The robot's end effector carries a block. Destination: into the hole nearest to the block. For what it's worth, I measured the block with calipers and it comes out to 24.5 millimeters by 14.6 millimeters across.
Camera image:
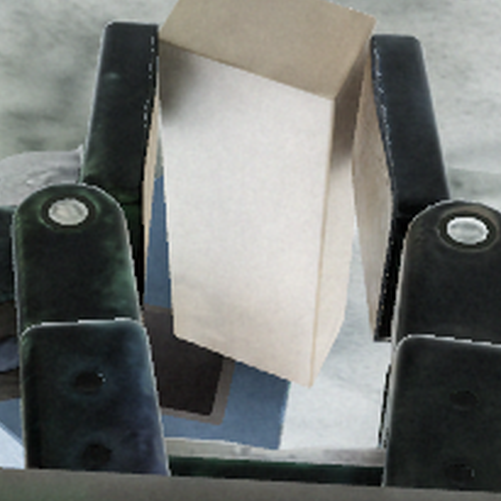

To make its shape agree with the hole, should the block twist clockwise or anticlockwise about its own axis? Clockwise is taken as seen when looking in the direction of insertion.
Anticlockwise
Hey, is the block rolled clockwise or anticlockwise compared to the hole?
Clockwise
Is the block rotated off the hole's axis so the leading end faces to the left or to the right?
Right
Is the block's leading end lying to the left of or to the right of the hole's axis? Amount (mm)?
19.4 mm right
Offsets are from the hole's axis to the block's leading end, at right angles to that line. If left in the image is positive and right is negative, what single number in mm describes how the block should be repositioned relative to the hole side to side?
+19.4 mm
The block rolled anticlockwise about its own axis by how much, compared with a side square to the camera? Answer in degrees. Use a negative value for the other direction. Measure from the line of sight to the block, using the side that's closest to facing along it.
-22
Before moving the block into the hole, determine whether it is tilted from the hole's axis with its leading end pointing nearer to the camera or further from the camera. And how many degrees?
1° further
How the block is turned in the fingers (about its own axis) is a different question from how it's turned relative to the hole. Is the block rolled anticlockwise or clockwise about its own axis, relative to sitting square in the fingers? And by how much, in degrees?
23° clockwise
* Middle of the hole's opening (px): (141, 355)
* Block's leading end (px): (259, 327)
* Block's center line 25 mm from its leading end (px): (261, 245)
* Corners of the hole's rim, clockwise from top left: (74, 296), (230, 326), (211, 416), (49, 384)
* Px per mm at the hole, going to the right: 5.9
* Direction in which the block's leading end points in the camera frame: [0.04, 0.56, 0.83]
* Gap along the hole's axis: 10.6 mm
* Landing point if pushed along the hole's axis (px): (255, 359)
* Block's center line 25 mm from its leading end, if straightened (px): (269, 243)
